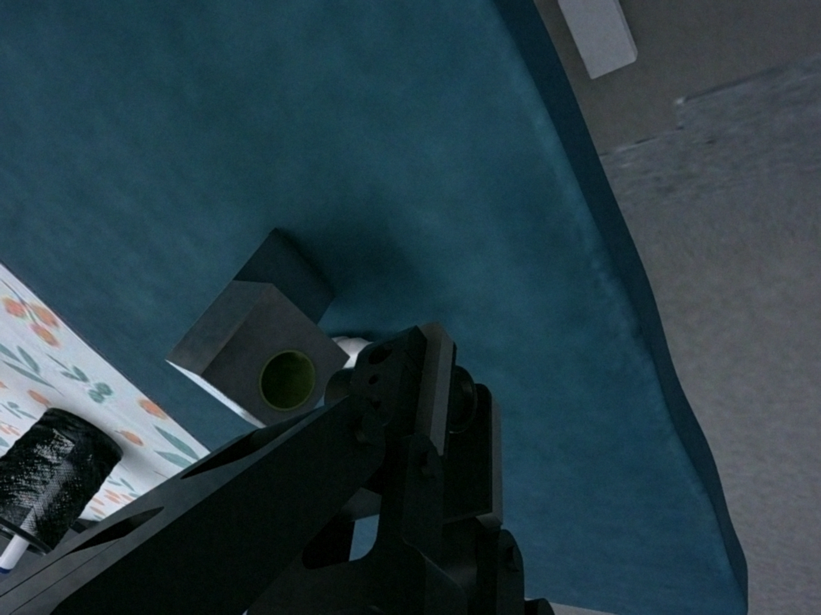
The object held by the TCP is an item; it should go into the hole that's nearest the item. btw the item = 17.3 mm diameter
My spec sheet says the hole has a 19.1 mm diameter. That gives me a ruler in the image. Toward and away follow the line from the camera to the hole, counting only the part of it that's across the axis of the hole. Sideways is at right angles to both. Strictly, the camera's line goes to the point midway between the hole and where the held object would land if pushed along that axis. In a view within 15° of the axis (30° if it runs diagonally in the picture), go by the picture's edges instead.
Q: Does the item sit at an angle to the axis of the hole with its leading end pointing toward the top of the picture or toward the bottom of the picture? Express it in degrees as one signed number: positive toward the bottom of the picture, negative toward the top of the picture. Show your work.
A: Leading end at [346, 399]
30 mm back along its center line: [428, 398]
If it were straight, that would be at [412, 423]
The difference has a component of 28.4 px toward the top of the picture
At about 4.14 px/mm, that's 28.4 / 4.14 = 6.9 mm
Its rear end leans asin(6.9 / 30) = 13° that way, so its leading end points toward the bottom of the picture
So: 13

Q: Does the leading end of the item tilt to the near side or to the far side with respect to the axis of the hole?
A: near side

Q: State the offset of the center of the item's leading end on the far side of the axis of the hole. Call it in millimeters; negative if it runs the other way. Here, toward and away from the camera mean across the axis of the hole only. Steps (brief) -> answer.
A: Leading end at [346, 399], hole at [288, 380]
Gap along the axis ≈ 39.4 mm
Pushed straight in, it lands at [284, 376]
Its miss has a component of 5.0 px to the near side
Scale that way ≈ 2.65 px/mm
Offset = 5.0 / 2.65 = 1.9 mm
So: -1.9

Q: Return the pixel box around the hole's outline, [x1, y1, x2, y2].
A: [261, 352, 313, 408]

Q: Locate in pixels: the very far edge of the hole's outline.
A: [311, 388]

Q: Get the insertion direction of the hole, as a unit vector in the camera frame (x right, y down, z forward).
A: [-0.62, -0.07, 0.78]

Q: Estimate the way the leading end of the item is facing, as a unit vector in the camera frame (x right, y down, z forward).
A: [-0.75, 0.11, 0.66]

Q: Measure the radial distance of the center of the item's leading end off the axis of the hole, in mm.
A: 2.0
